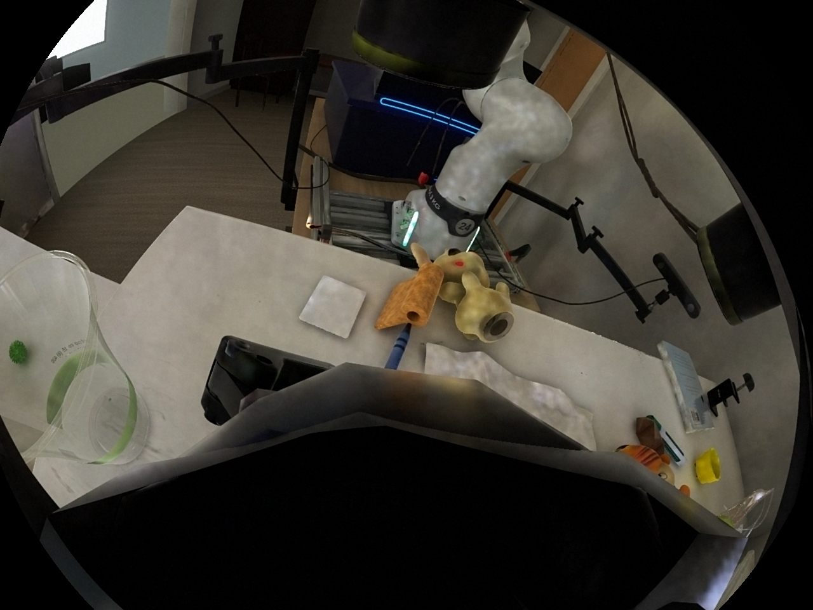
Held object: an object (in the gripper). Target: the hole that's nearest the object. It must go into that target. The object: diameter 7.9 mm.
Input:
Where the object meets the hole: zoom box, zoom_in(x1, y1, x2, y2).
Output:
zoom_in(360, 290, 460, 390)
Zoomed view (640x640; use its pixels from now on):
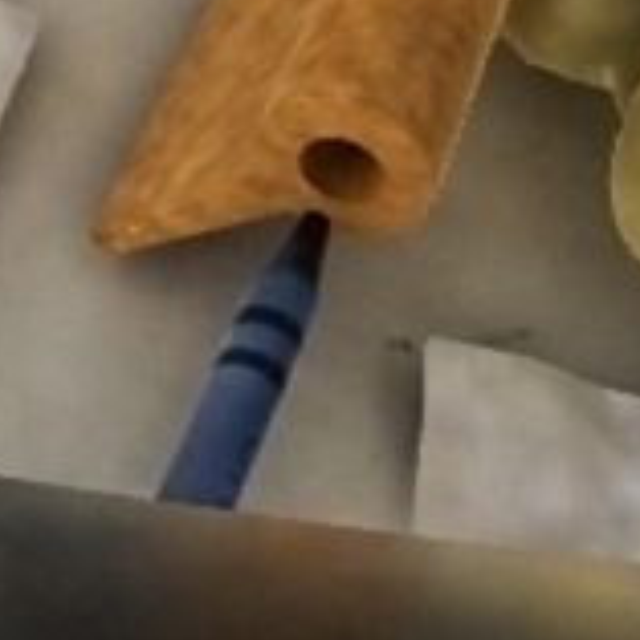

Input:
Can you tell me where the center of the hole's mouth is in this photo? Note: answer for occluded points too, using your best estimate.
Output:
(342, 171)

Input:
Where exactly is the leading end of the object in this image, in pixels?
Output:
(317, 218)

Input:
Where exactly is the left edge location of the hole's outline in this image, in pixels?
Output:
(300, 153)

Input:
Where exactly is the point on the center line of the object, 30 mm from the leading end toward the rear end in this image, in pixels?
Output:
(230, 421)

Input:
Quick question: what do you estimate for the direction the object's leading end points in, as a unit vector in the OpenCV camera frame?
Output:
[0.31, -0.66, 0.68]

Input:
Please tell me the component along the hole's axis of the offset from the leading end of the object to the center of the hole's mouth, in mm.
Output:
2.2 mm

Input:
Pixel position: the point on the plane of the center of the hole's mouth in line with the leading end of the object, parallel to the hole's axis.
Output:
(323, 204)

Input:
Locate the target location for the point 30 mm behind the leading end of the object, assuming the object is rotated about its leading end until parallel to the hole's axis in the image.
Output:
(231, 422)

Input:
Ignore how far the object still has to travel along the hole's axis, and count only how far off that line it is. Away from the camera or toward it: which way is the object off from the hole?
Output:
away

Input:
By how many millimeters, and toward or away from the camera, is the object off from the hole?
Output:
6.7 mm away from the camera.

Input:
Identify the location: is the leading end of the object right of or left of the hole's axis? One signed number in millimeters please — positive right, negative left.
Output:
-0.5
